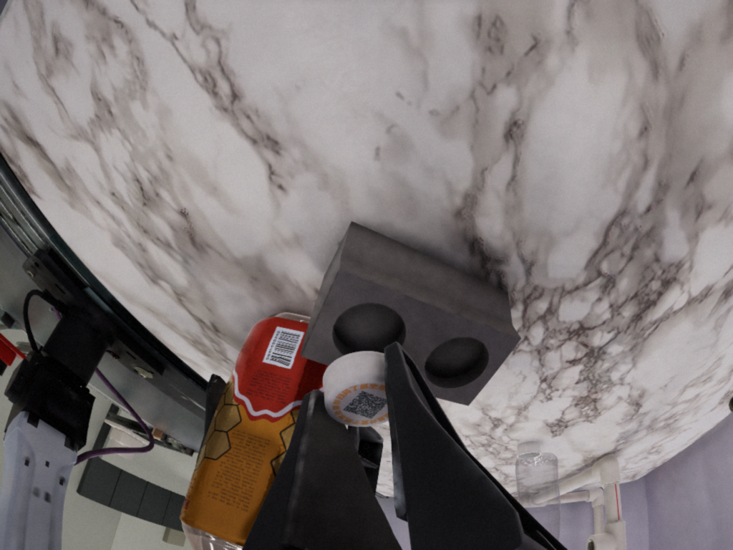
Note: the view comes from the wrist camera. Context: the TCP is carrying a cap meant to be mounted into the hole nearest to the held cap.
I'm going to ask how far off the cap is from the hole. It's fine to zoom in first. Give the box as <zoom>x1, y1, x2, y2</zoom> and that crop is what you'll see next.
<zoom>270, 240, 450, 420</zoom>
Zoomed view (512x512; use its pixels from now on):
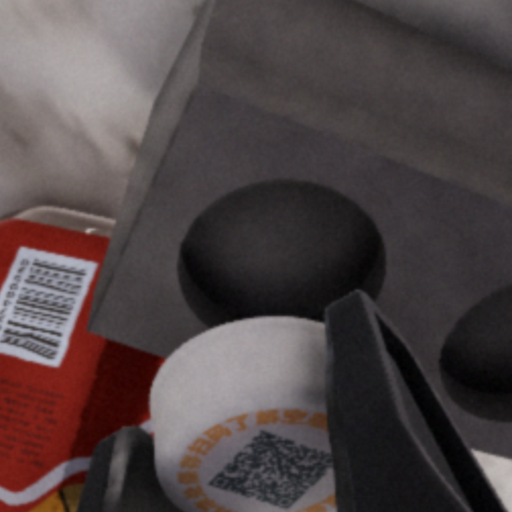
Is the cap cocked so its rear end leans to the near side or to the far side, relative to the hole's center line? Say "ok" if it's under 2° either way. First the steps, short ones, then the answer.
If it were straight, the cap would be seen about 43° from end-on
It's seen about 48° from end-on
Its rear end leans 48 - 43 = 5° to the far side, so its leading end points to the near side
Answer: Far side
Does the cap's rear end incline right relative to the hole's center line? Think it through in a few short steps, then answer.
Leading end at (265,397)
10 mm back along its center line: (272,455)
If it were straight, that would be at (267,451)
The difference has a component of 5.2 px right
At about 7.96 px/mm, that's 5.2 / 7.96 = 0.7 mm
Its rear end leans asin(0.7 / 10) = 4° that way, so its leading end points left
Answer: Yes
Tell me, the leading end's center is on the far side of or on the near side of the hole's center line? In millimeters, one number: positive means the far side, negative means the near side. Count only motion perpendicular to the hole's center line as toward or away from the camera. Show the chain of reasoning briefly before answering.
Leading end at (265,397), hole at (282,270)
Gap along the axis ≈ 23.0 mm
Pushed straight in, it lands at (261,295)
Its miss has a component of 23.8 px to the far side
Scale that way ≈ 5.34 px/mm
Offset = 23.8 / 5.34 = 4.5 mm
Answer: 4.5
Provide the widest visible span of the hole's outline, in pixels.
209 px
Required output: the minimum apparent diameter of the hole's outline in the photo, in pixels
170 px
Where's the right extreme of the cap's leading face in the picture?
(379,385)
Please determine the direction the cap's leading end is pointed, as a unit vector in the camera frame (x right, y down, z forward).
[-0.10, -0.51, 0.85]
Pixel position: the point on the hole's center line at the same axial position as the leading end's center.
(288,371)
